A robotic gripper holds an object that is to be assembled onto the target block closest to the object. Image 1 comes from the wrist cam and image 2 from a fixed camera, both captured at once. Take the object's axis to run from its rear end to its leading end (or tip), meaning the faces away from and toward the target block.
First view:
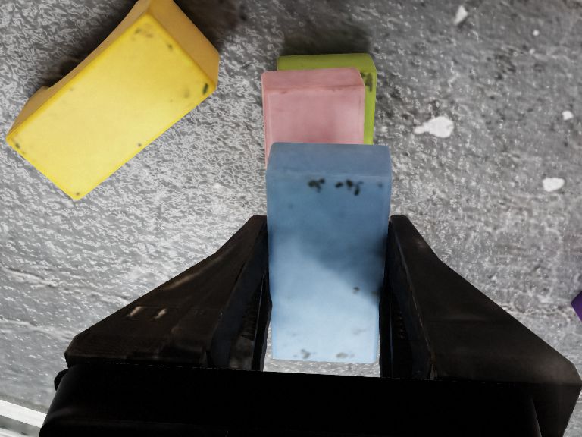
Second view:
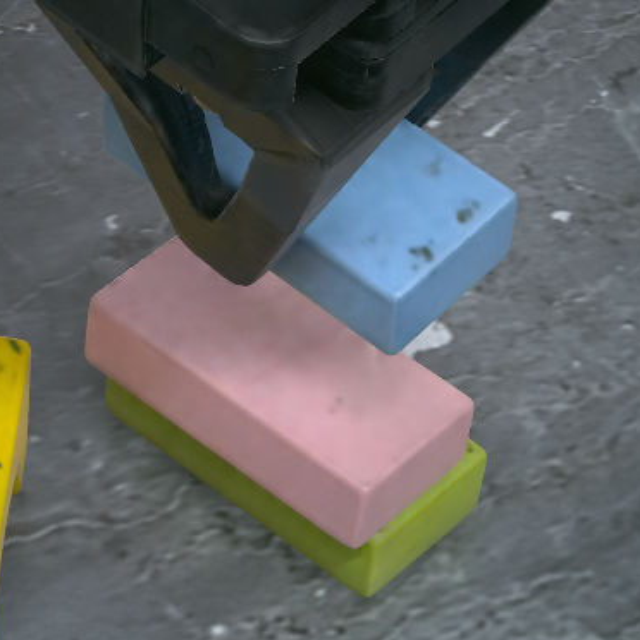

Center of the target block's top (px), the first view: [315, 180]
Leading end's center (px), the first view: [327, 241]
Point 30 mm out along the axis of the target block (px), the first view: [326, 236]
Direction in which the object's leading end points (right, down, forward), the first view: [0.08, -0.58, 0.81]
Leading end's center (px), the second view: [303, 203]
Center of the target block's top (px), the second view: [281, 347]
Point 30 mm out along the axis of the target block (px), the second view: [302, 215]
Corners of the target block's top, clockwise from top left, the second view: [85, 296], [202, 213], [480, 399], [366, 494]
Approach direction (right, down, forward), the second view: [-0.11, 0.70, 0.71]
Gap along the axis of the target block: 0.0326 m
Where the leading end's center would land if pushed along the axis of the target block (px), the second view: [280, 347]
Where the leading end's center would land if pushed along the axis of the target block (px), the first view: [315, 180]
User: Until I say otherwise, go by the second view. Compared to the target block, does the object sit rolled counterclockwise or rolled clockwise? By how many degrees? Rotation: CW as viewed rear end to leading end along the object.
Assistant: Clockwise, 1°
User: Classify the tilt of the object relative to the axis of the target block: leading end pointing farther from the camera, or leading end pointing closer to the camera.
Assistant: Farther
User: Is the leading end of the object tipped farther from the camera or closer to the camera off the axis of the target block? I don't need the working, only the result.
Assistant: Farther
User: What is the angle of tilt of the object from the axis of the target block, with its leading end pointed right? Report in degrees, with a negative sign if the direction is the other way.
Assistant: +3
